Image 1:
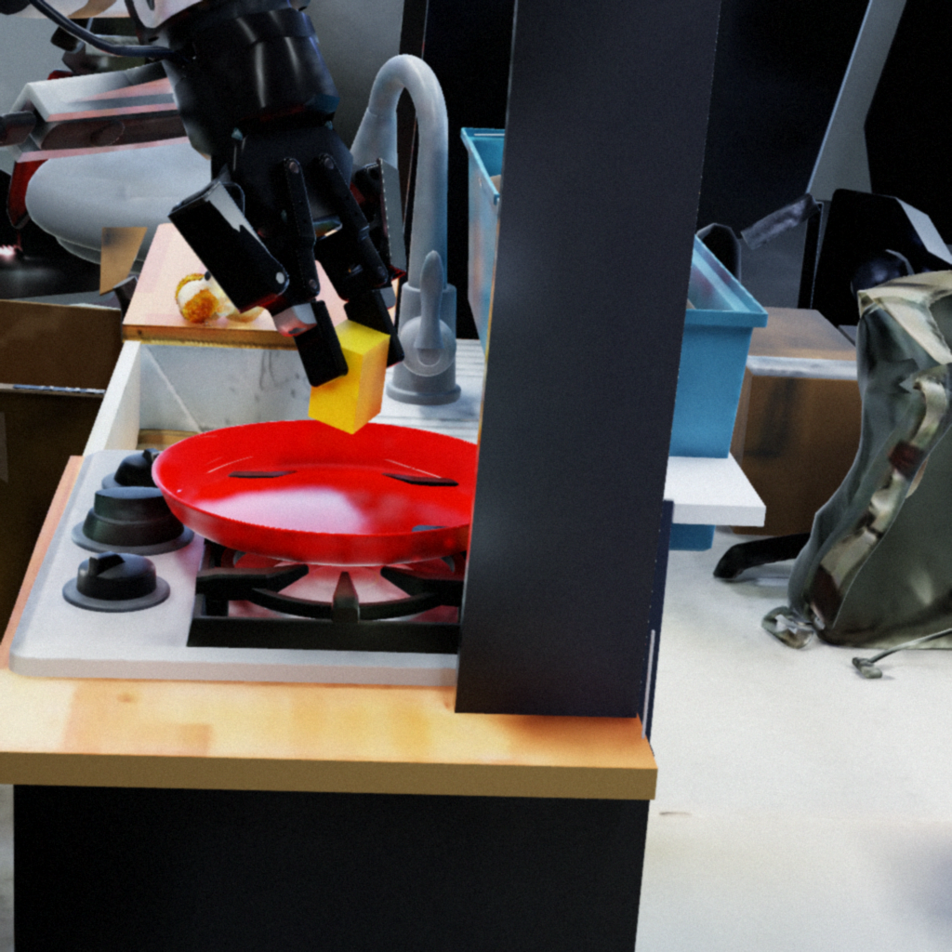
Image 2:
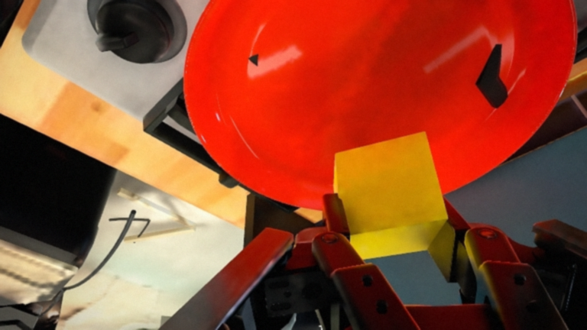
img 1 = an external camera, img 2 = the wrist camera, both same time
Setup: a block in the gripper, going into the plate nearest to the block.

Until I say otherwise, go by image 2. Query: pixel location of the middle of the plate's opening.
[369, 113]
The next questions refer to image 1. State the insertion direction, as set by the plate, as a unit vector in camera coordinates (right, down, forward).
[-0.06, 0.95, 0.30]
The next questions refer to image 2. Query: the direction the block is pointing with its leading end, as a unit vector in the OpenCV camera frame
[-0.01, -0.82, 0.57]
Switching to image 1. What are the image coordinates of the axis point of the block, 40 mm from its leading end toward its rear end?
[354, 336]
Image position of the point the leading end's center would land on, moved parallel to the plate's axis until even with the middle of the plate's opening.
[341, 473]
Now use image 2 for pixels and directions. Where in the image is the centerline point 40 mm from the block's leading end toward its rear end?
[387, 243]
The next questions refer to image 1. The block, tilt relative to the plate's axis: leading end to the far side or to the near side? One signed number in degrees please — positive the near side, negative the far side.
-3
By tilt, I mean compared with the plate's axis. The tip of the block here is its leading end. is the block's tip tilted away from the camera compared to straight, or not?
yes
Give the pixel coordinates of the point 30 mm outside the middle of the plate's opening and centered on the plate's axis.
[343, 413]
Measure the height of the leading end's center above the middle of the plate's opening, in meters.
0.0301 m
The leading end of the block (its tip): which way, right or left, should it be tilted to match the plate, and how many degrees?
Right, 4°
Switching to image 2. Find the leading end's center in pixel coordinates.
[374, 161]
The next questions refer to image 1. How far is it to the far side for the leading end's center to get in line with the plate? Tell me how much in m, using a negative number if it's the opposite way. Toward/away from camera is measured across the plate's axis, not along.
0.0019
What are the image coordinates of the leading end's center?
[344, 414]
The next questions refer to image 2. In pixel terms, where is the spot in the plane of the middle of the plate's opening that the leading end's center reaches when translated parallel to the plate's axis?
[366, 116]
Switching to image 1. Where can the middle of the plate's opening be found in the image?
[340, 472]
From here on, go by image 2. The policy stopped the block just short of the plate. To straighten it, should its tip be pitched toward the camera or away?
Its tip should be pitched away from the camera.
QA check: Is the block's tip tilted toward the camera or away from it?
The tip is tilted 5° toward the camera.
